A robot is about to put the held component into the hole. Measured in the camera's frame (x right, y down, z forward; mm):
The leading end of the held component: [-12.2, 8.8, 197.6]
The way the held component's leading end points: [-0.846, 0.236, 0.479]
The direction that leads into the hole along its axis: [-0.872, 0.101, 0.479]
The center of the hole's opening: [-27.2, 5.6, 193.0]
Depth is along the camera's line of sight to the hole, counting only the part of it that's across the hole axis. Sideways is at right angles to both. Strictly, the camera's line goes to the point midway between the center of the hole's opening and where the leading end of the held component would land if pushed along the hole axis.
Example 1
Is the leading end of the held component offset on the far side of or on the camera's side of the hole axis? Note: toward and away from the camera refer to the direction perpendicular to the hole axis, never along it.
far side

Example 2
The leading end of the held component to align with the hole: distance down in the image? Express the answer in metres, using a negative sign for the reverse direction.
-0.005

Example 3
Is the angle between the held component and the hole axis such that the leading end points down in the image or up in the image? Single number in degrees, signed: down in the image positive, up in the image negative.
8
